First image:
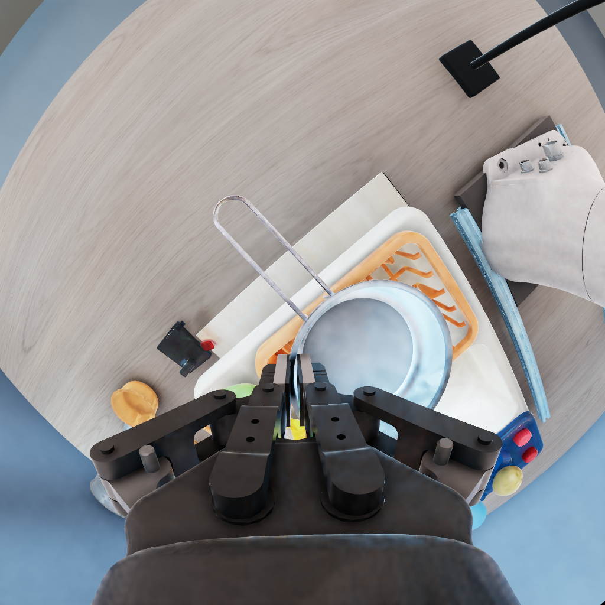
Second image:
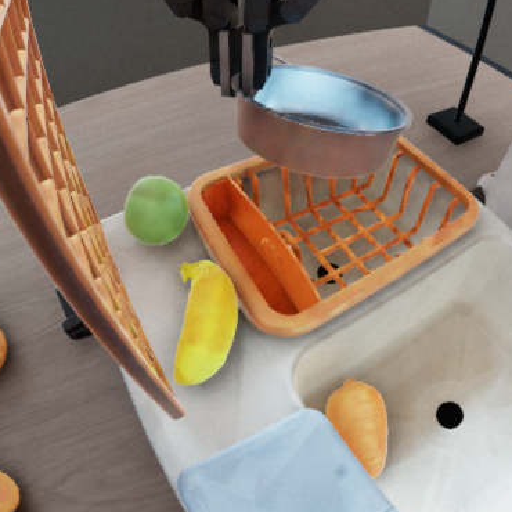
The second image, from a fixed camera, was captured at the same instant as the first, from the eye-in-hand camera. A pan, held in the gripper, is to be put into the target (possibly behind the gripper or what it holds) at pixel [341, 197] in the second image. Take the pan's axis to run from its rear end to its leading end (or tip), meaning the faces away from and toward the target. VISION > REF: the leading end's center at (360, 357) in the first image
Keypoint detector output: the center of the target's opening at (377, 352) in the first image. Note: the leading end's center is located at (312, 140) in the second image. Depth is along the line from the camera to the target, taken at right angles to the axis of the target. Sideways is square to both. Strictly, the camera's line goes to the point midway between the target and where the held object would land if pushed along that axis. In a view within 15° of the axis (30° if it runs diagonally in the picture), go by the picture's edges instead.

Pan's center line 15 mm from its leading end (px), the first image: (369, 364)
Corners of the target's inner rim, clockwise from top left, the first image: (258, 365), (414, 235), (477, 335), (344, 438)
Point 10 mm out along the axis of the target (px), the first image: (381, 358)
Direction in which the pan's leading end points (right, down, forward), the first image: [-0.16, -0.10, 0.98]
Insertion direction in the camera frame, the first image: [-0.04, -0.32, 0.95]
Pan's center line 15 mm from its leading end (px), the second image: (317, 115)
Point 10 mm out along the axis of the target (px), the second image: (343, 185)
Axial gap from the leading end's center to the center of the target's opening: 29 mm
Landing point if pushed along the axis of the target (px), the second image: (309, 178)
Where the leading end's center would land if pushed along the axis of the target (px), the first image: (351, 337)
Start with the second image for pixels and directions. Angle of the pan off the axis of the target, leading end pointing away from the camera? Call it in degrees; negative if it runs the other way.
-12
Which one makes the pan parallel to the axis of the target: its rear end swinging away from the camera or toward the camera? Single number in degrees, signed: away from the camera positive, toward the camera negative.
-12
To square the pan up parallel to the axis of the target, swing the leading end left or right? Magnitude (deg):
7 degrees right
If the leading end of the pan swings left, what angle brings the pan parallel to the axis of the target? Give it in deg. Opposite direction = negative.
-7
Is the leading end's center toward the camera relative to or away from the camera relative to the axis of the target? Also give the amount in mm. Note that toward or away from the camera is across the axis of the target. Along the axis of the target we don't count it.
13 mm away
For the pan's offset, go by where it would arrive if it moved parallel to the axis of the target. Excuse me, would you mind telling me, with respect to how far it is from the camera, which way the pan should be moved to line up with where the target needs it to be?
Nearer the camera
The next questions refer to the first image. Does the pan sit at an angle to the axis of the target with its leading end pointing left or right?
Left
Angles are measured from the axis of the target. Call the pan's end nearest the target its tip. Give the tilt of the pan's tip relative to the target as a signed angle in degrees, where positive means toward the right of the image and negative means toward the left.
-12°
